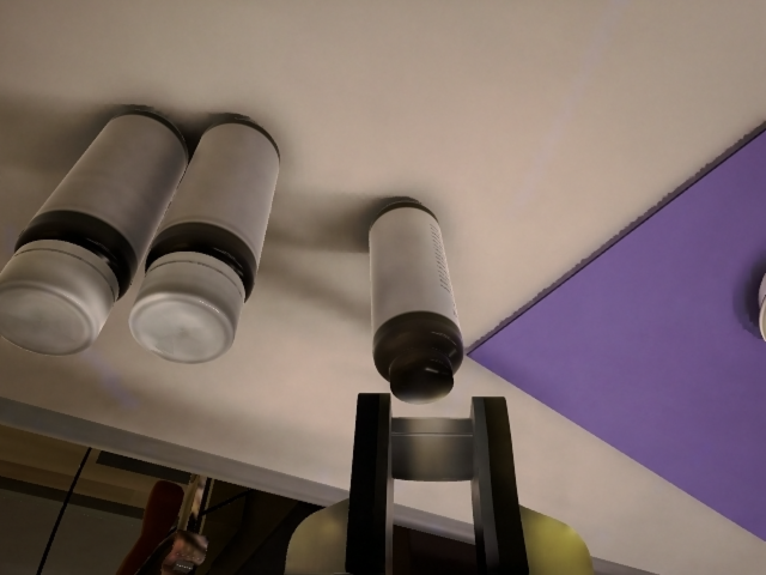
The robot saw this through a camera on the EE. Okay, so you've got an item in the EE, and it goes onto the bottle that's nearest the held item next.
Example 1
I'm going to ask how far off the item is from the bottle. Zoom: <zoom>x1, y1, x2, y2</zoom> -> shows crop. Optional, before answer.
<zoom>350, 330, 520, 500</zoom>
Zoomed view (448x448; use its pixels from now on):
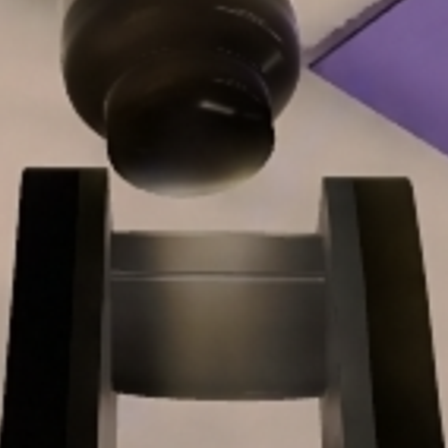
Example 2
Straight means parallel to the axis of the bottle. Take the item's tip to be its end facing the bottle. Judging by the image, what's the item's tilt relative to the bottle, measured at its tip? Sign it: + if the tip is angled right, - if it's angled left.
6°
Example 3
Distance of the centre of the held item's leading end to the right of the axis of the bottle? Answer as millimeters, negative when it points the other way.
2
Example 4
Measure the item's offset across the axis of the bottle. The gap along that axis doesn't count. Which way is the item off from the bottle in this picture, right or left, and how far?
Right, 2 mm
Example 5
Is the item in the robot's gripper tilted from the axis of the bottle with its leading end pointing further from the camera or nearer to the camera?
nearer
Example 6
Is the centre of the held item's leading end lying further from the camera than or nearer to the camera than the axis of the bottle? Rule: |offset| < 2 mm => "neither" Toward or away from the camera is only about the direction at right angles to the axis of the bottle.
neither
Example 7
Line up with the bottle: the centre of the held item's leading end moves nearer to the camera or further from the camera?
nearer
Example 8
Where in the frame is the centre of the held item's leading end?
[218, 233]
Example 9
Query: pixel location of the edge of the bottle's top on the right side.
[275, 135]
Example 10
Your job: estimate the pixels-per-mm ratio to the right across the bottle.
10.5
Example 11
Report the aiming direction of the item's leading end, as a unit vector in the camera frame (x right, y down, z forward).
[0.01, -0.97, 0.24]
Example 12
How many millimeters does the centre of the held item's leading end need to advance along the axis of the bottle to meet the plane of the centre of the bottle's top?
10 mm
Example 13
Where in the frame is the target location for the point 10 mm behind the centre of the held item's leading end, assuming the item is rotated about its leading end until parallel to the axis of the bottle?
[231, 331]
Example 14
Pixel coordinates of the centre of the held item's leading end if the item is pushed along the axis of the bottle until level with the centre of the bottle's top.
[207, 148]
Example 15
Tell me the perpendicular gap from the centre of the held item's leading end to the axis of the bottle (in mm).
2 mm
